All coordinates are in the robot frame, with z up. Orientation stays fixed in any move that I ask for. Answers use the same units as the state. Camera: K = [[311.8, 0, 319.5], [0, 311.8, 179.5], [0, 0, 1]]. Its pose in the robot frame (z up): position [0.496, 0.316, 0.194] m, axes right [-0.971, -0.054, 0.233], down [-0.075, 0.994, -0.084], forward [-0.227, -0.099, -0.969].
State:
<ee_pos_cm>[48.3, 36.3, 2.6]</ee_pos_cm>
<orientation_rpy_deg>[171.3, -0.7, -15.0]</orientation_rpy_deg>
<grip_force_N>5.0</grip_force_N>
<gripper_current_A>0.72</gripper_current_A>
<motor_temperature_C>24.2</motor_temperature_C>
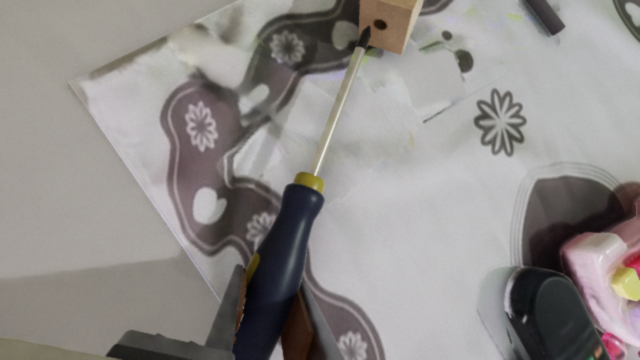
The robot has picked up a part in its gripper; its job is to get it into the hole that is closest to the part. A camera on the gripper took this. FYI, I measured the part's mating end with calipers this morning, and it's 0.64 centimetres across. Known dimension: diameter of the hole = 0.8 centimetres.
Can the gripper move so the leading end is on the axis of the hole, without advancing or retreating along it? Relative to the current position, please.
[-0.6, 0.2, -0.2]
